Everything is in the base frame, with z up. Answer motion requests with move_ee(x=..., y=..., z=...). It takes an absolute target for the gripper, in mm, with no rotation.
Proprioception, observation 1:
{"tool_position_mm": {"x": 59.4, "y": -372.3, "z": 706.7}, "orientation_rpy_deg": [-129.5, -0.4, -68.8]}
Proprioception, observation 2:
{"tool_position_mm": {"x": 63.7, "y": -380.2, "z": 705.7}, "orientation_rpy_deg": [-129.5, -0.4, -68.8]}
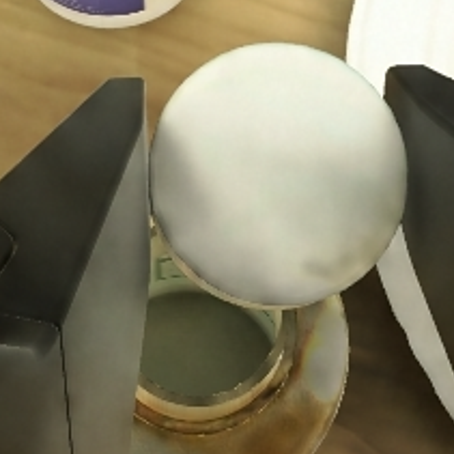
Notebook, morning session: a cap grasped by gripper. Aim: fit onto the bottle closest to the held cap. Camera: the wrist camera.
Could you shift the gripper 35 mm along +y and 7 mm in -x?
move_ee(x=56.7, y=-345.2, z=705.7)
